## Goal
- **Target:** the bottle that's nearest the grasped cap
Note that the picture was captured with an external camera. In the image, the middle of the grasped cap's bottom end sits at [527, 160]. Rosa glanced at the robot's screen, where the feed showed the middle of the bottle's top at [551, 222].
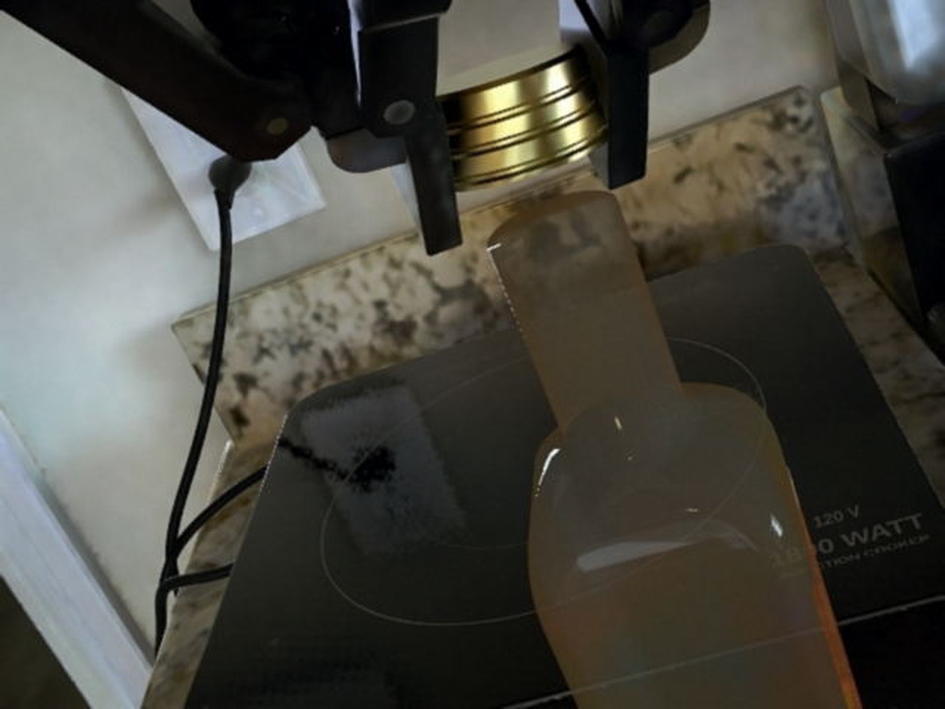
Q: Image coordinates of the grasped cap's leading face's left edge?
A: [443, 188]

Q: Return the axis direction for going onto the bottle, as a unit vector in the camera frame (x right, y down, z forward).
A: [0.36, 0.84, 0.42]

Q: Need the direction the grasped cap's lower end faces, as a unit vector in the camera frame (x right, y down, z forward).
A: [0.31, 0.90, 0.32]

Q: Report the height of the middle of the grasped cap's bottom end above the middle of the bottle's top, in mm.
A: 12.2 mm

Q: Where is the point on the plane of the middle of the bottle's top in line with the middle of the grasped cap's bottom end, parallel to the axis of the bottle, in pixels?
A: [550, 222]

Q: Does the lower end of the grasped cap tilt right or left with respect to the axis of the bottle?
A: left

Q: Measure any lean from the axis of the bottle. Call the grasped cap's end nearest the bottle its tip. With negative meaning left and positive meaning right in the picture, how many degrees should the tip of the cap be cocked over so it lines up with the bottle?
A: 3°

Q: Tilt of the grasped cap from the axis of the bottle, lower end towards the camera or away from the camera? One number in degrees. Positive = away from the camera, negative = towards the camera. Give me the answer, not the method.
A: -7

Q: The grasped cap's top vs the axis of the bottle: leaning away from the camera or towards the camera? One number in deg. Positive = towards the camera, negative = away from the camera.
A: -7
